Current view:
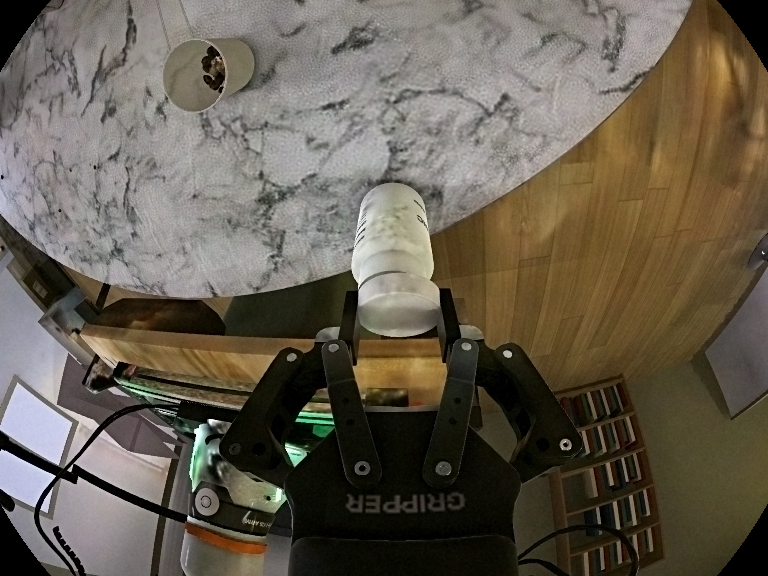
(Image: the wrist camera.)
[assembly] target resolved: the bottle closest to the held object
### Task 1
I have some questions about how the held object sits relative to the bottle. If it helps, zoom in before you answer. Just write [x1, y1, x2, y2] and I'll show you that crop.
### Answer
[320, 200, 470, 350]
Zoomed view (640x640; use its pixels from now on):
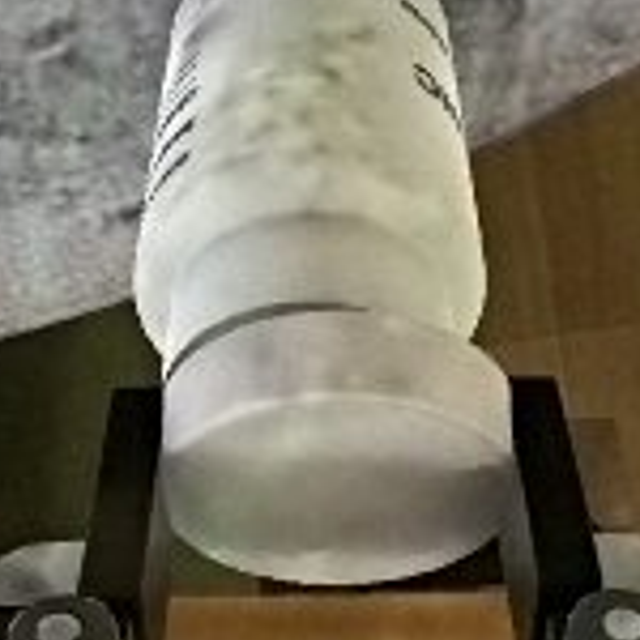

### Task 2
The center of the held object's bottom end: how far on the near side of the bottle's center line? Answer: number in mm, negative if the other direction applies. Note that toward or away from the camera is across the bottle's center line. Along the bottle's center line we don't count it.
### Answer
2.5

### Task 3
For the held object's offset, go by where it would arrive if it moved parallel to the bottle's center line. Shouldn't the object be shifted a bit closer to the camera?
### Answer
No

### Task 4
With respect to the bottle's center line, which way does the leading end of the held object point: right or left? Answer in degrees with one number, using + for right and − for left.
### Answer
0

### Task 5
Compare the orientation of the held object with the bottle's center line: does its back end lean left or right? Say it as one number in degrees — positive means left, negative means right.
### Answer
0

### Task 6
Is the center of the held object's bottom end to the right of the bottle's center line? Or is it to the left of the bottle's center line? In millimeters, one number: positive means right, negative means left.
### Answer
3.6

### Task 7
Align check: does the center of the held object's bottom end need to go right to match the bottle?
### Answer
No

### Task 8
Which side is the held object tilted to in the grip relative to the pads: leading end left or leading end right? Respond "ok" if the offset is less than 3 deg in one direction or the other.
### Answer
ok

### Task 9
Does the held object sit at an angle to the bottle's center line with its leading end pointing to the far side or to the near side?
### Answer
Near side

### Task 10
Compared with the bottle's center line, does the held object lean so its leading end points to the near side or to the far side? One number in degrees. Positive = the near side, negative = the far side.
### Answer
8

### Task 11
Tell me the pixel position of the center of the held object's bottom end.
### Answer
(337, 420)

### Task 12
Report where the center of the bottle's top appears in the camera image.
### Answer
(310, 410)

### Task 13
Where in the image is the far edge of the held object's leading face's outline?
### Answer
(336, 509)

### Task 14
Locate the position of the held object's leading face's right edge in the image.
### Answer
(514, 419)

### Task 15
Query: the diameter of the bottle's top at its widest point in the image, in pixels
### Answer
299 px

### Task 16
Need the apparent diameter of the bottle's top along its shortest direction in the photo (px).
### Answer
200 px

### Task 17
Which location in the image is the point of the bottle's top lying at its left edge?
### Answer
(159, 411)

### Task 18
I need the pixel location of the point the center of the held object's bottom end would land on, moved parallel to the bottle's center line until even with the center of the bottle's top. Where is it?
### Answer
(336, 397)

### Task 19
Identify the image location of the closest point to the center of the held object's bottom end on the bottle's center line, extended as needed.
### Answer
(310, 433)
